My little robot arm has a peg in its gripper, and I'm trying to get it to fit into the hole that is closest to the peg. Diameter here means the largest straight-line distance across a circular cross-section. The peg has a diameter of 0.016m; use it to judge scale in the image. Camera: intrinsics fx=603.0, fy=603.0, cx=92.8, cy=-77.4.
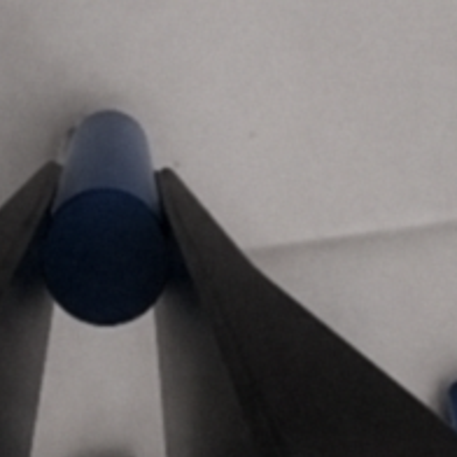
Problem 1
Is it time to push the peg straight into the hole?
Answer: Not yet. Swing the peg's tail end 15° right, pivoting on its leading end. Shift the peg 4.5 mm down in the image. Then slide it straight in.
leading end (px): (109,150)
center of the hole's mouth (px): (95,156)
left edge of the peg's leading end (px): (70,149)
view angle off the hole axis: 20°
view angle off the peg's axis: 14°
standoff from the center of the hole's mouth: 11.9 mm
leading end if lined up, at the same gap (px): (108,173)
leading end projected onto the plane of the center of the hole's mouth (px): (96,135)
